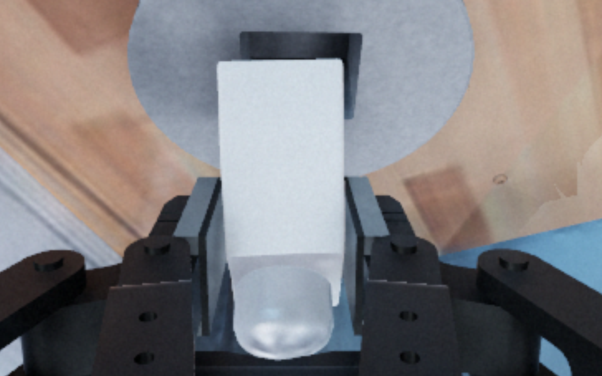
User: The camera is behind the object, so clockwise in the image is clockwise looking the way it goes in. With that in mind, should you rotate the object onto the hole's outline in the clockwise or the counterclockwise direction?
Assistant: Rotate it in the clockwise direction.

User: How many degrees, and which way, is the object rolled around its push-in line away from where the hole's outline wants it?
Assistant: 2° counterclockwise.

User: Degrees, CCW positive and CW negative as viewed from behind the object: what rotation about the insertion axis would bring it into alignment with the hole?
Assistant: -2°

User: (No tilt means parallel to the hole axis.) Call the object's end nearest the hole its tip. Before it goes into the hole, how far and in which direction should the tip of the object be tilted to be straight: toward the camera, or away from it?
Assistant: 4° away from the camera

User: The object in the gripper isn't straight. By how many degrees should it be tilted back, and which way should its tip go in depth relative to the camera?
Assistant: 4°, tip away from the camera

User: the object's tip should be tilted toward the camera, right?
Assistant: no

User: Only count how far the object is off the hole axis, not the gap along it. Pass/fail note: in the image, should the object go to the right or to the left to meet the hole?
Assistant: To the right
